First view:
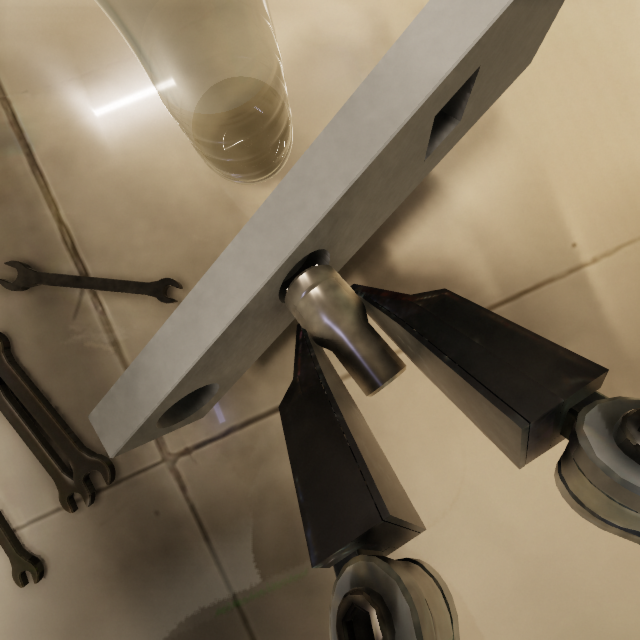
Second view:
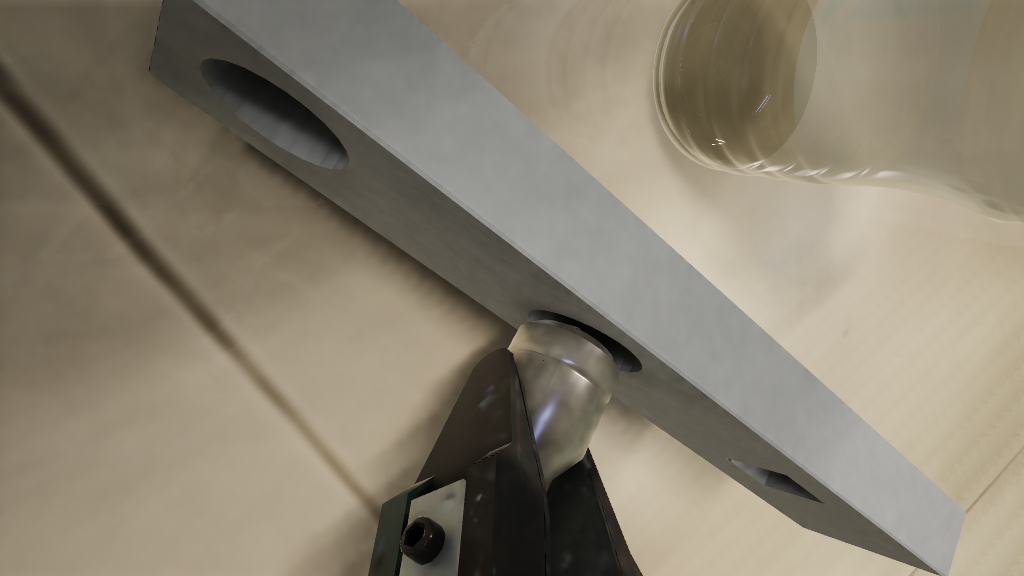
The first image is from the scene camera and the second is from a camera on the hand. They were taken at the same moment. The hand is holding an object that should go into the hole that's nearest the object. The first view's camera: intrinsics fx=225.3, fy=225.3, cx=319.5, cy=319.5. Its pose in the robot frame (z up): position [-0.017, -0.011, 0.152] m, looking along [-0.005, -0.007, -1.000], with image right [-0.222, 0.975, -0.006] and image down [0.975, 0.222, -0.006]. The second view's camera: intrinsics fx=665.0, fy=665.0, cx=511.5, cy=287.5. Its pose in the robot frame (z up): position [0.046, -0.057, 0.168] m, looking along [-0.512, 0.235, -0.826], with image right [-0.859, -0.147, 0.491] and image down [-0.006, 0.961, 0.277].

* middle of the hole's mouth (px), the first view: (305, 278)
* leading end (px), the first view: (307, 284)
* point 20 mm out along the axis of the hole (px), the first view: (345, 317)
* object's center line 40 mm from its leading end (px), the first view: (383, 377)
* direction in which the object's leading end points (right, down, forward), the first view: [-0.58, -0.74, 0.34]
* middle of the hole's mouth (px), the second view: (583, 341)
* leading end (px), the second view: (572, 345)
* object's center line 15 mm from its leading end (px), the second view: (537, 414)
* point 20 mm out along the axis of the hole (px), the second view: (537, 437)
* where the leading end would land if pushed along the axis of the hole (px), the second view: (575, 338)
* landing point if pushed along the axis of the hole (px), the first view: (304, 281)
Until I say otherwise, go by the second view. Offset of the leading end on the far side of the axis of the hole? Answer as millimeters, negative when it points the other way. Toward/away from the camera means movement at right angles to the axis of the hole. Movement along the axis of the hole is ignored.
+0.2
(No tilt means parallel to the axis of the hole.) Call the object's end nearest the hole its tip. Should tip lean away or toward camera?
toward
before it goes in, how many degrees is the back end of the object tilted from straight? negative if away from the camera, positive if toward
+9°
